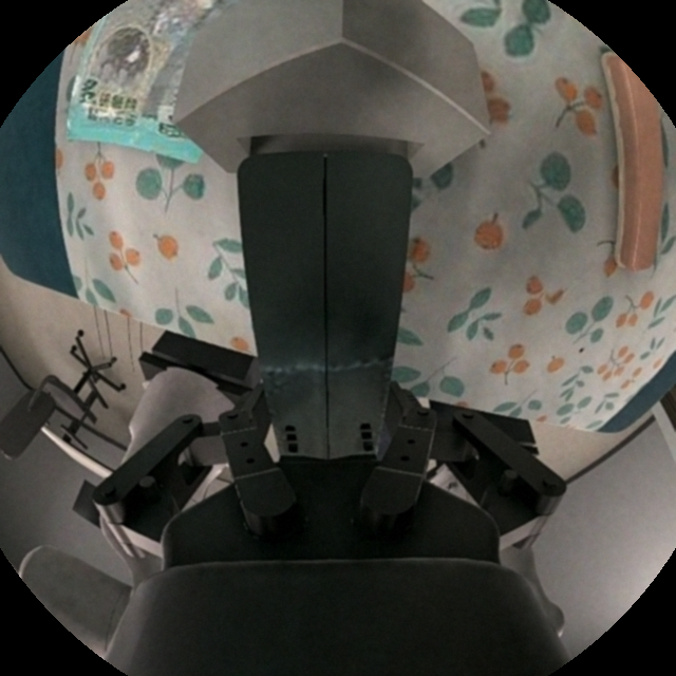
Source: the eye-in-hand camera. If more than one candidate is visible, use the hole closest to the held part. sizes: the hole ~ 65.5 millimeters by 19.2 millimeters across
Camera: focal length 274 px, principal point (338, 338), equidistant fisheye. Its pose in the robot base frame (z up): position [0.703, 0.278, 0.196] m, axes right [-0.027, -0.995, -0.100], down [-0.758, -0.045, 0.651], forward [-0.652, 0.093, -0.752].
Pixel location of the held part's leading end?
(325, 153)
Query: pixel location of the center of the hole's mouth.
(330, 144)
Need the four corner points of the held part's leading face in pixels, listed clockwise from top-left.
(243, 155), (406, 155), (395, 158), (254, 159)
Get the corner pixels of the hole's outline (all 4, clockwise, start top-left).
(235, 138), (425, 143), (408, 160), (249, 156)
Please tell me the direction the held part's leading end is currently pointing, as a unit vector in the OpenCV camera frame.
[0.01, -0.85, -0.52]
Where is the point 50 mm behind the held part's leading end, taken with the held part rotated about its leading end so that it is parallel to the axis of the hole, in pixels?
(322, 285)
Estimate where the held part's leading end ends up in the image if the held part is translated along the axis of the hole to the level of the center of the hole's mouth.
(325, 144)
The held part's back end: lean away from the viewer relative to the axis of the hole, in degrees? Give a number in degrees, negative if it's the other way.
16.1
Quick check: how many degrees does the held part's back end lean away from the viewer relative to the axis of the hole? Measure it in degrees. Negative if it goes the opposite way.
16.1
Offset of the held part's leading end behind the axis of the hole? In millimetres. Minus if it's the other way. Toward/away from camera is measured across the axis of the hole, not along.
0
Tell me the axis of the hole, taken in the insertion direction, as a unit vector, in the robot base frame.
[0.90, 0.00, -0.43]
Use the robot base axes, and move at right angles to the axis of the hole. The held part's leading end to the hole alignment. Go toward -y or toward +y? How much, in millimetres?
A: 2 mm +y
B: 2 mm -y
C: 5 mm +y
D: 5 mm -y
B
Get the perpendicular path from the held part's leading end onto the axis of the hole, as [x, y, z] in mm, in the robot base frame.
[-0.2, -1.8, -0.4]
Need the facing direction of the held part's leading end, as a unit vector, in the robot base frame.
[0.99, -0.02, -0.16]
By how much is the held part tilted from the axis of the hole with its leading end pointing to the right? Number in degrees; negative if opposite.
-1.1
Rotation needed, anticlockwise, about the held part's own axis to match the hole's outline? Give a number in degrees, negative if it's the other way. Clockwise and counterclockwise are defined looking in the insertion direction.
-0.3
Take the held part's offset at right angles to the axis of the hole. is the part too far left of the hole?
yes
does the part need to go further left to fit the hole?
no
